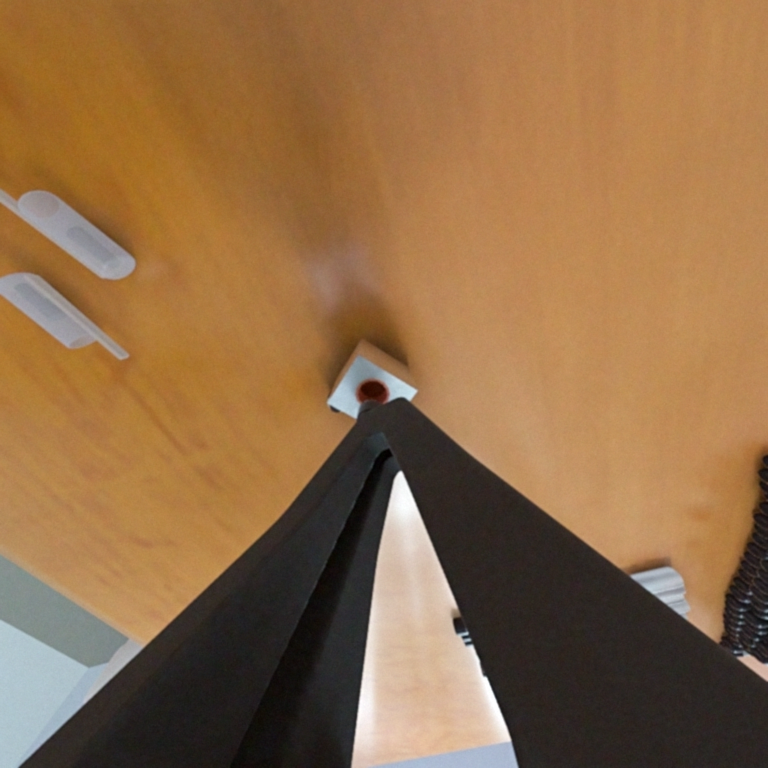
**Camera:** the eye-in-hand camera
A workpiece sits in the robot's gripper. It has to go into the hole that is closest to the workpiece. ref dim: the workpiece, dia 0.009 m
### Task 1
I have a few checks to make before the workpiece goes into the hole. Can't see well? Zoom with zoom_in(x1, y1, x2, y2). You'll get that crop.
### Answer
zoom_in(340, 340, 440, 440)
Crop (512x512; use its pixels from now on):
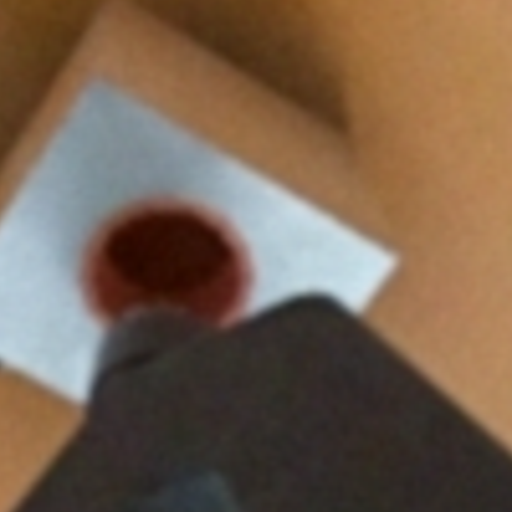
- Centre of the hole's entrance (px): [167, 278]
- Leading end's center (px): [163, 357]
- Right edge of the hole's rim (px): [242, 280]
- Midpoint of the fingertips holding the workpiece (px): [254, 381]
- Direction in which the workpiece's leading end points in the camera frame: [0.00, -0.51, 0.86]
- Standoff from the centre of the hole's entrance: 3.3 mm
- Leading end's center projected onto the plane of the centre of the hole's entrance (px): [164, 333]
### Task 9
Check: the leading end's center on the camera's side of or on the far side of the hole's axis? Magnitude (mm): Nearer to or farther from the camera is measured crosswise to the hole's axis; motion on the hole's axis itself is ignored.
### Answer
Far side, 4.0 mm
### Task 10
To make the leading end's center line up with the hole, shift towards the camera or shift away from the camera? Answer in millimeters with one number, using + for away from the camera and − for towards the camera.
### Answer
-4.0
